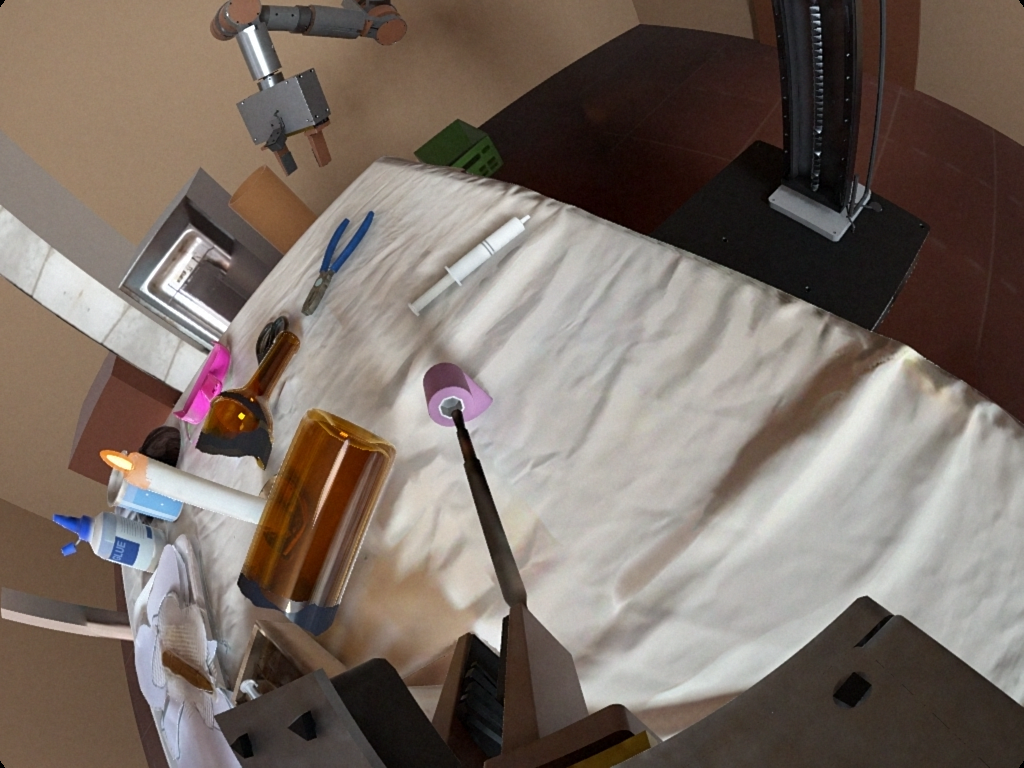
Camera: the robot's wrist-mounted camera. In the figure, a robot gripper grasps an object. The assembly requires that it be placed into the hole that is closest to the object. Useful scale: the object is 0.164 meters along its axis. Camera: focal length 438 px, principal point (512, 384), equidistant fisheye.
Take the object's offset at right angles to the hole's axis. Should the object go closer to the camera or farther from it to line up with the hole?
Closer

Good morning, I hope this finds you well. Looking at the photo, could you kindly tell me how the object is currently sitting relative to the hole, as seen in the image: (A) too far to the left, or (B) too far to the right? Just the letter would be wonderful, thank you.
B
